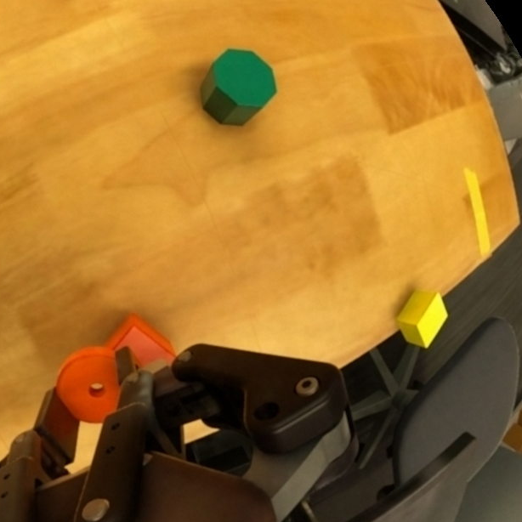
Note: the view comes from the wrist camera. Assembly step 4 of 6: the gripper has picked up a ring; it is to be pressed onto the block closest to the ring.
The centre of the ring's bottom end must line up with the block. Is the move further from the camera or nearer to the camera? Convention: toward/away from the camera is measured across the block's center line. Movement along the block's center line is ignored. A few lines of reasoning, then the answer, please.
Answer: Leading end at [96, 381], block at [140, 360]
Gap along the axis ≈ 26.3 mm
Pushed straight on, it lands at [99, 362]
Its miss has a component of 2.8 px further from the camera
Scale that way ≈ 1.66 px/mm
Offset = 2.8 / 1.66 = 1.7 mm
=> nearer
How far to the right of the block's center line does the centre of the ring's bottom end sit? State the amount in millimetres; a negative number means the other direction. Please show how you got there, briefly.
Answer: Leading end at [96, 381], block at [140, 360]
Gap along the axis ≈ 26.3 mm
Pushed straight on, it lands at [99, 362]
Its miss has a component of 40.5 px to the left
Scale that way ≈ 1.8 px/mm
Offset = 40.5 / 1.8 = 22.5 mm
=> -22.5
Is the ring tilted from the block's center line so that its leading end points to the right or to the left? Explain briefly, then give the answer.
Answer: Leading end at [96, 381]
10 mm back along its center line: [95, 391]
If it were straight, that would be at [94, 390]
The difference has a component of 1.5 px to the right
At about 2.18 px/mm, that's 1.5 / 2.18 = 0.7 mm
Its rear end leans asin(0.7 / 10) = 4° that way, so its leading end points to the left
=> left
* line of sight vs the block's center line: 21 degrees
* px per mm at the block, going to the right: 1.8
